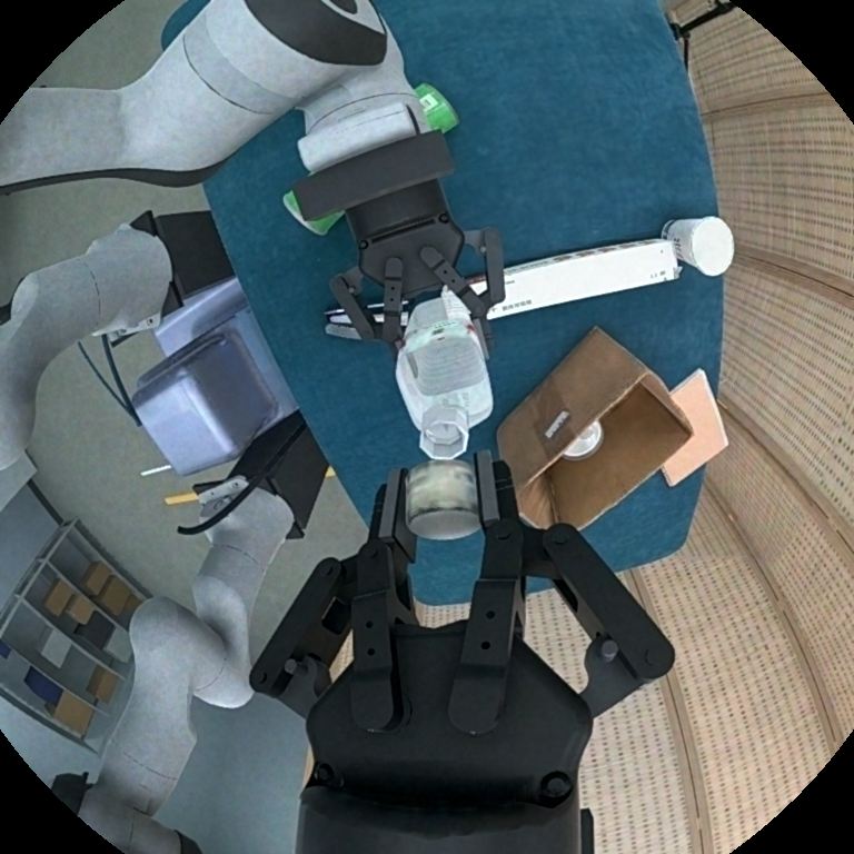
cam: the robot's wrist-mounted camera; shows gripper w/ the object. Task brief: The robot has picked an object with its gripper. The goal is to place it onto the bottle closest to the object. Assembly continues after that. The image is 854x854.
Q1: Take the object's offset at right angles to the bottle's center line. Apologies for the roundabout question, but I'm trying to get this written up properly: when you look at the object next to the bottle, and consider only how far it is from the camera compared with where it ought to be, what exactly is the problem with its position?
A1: It's too close to the camera

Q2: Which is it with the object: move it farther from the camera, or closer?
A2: Move it farther from the camera, 6.3 mm.

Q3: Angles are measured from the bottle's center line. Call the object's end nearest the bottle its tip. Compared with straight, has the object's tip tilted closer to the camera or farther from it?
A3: Closer to the camera.

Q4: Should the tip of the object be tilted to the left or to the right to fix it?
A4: The tip should be tilted to the right.

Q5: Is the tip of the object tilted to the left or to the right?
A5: The tip is tilted to the left.
